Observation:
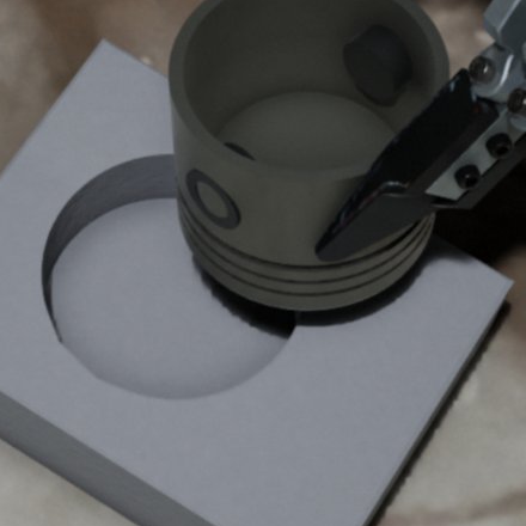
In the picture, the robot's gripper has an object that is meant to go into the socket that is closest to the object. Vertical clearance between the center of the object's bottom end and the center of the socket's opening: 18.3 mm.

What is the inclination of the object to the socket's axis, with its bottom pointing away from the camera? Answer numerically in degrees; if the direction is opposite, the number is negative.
-11

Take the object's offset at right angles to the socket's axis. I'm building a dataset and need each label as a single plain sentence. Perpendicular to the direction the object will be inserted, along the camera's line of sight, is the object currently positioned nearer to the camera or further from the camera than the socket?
It is positioned further from the camera.
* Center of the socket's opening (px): (174, 273)
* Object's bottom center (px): (306, 204)
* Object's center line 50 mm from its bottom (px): (308, 69)
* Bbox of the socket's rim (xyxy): [42, 154, 305, 398]
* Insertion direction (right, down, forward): [-0.06, 0.36, 0.93]
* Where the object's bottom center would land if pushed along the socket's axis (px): (298, 234)
